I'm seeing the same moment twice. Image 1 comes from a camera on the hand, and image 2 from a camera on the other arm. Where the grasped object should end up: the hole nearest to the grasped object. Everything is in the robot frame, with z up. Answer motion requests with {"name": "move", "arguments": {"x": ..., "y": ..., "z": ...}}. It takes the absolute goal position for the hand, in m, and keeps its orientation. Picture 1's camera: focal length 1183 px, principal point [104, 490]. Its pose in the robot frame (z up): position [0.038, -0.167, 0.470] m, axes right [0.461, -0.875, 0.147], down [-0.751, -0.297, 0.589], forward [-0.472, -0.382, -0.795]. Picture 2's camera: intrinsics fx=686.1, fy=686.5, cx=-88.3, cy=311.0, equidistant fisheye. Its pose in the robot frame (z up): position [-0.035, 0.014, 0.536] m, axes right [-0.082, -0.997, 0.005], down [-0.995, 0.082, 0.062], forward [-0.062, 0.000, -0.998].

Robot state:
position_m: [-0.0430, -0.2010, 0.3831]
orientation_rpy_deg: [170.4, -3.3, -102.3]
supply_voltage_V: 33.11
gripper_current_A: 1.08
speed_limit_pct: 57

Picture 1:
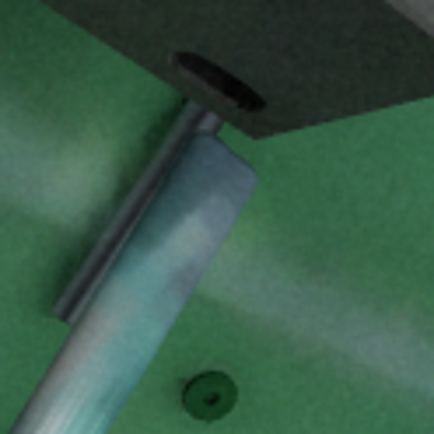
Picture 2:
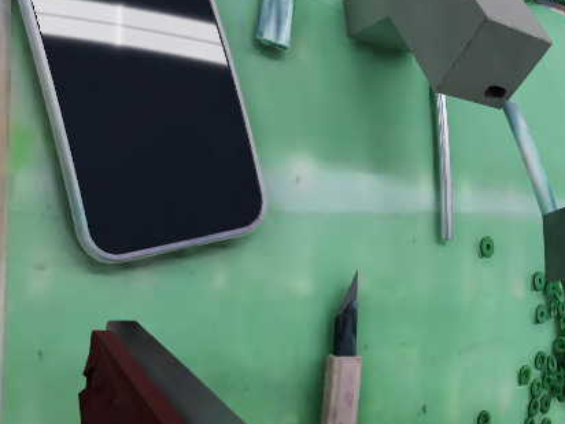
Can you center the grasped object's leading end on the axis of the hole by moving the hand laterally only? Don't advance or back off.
{"name": "move", "arguments": {"x": -0.0431, "y": -0.1971, "z": 0.3822}}
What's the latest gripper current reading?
1.08 A
